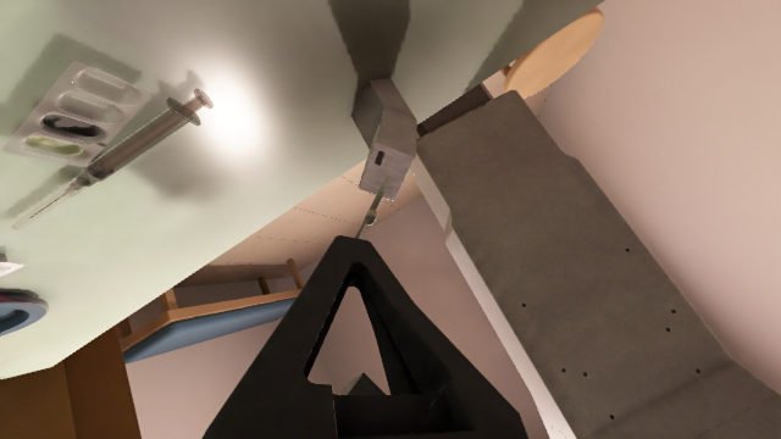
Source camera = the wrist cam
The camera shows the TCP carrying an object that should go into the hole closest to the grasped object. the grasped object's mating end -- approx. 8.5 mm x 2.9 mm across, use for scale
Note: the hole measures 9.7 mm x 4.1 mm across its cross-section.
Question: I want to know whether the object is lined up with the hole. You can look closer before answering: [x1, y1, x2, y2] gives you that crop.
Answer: [330, 120, 460, 250]
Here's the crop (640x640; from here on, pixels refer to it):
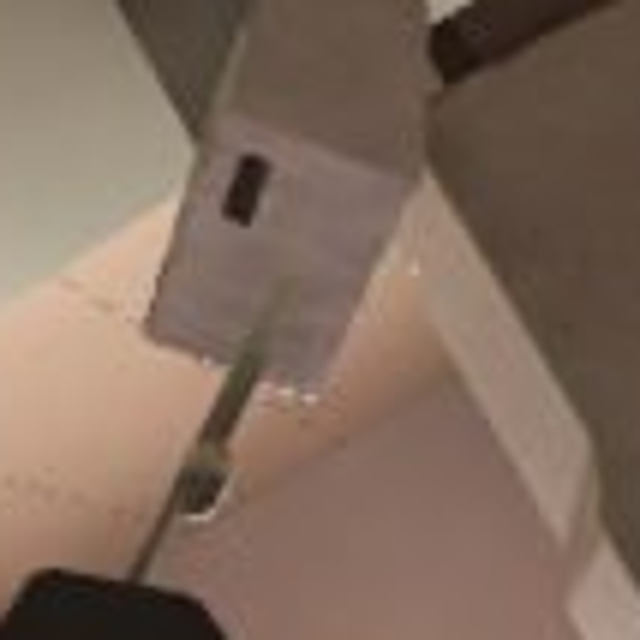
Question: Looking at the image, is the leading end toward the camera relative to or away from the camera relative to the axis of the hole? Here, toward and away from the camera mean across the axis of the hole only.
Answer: away
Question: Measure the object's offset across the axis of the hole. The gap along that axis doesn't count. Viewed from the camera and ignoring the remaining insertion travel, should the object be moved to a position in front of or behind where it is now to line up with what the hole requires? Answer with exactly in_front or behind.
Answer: in_front
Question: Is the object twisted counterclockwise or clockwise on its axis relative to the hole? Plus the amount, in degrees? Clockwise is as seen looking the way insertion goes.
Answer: 1.3° clockwise
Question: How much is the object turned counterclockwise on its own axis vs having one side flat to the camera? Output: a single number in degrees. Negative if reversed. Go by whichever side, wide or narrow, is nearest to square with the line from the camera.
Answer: 0.9
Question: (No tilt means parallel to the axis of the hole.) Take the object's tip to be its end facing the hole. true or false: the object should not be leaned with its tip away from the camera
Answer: true
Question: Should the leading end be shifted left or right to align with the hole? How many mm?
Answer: 7.4 mm left
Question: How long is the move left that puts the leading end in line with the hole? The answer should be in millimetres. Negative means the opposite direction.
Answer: 7.4
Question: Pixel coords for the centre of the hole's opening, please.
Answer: (246, 189)
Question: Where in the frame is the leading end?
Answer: (291, 283)
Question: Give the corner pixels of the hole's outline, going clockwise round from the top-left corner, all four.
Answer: (243, 151), (274, 163), (248, 227), (218, 215)
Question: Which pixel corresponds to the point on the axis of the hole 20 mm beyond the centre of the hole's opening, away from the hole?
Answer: (226, 275)
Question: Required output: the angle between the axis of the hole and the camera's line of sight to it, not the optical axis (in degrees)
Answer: 29.4
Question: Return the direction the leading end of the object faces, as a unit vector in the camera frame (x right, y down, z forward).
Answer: [0.22, -0.57, 0.79]
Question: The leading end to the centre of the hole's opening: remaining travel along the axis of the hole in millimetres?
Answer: 16.1 mm
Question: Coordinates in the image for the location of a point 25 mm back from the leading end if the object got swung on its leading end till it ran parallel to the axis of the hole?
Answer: (270, 412)
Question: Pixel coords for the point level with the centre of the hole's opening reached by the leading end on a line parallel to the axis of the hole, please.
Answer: (302, 214)
